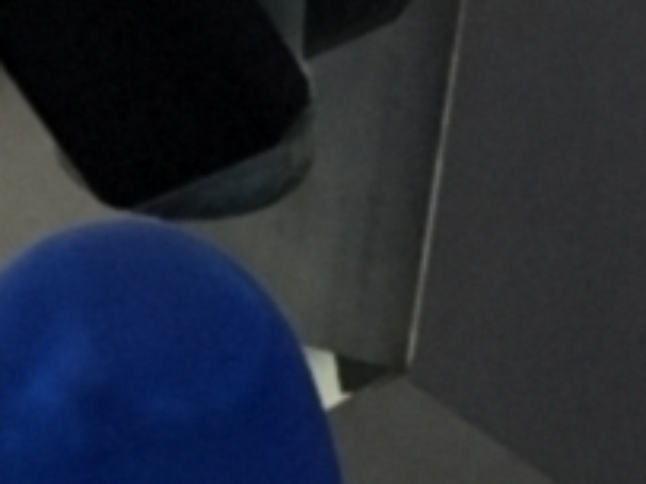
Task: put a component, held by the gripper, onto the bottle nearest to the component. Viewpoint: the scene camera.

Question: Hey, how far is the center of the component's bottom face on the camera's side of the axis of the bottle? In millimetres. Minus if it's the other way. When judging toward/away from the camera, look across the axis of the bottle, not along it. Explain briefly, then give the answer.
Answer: Bottom at (184, 145), bottle at (137, 269)
Gap along the axis ≈ 14.8 mm
Pushed straight on, it lands at (177, 266)
Its miss has a component of 4.4 px further from the camera
Scale that way ≈ 5.93 px/mm
Offset = 4.4 / 5.93 = 0.7 mm
Answer: -0.7

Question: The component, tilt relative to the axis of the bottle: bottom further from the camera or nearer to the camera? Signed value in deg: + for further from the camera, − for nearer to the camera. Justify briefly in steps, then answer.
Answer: Bottom at (184, 145)
10 mm back along its center line: (189, 57)
If it were straight, that would be at (188, 56)
The difference has a component of 1.1 px nearer to the camera
At about 5.42 px/mm, that's 1.1 / 5.42 = 0.2 mm
Its rear end leans asin(0.2 / 10) = 1° that way, so its bottom points further from the camera
Answer: 1

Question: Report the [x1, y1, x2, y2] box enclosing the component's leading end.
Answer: [52, 75, 313, 223]

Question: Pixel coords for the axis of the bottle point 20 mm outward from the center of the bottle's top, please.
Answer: (143, 101)
